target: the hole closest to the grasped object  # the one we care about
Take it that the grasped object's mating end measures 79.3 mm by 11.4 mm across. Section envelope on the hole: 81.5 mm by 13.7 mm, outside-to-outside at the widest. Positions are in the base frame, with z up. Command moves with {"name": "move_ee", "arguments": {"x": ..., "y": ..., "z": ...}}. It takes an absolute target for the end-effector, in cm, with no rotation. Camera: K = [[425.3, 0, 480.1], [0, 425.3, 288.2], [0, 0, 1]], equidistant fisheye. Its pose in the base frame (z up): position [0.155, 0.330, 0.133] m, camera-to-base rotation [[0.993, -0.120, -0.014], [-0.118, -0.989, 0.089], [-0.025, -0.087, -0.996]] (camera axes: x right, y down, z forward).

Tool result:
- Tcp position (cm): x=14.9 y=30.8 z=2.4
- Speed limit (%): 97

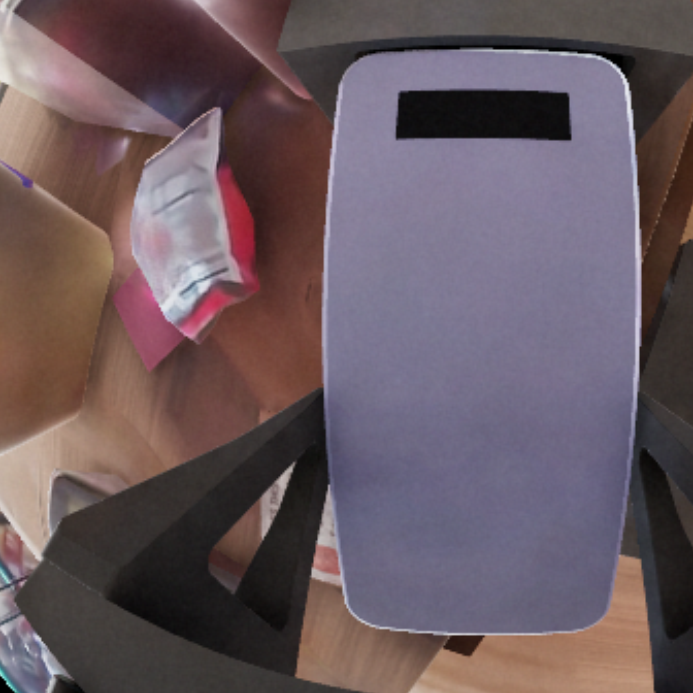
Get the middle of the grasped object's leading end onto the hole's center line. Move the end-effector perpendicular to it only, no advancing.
{"name": "move_ee", "arguments": {"x": 15.2, "y": 30.8, "z": 2.0}}
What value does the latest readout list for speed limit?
97%
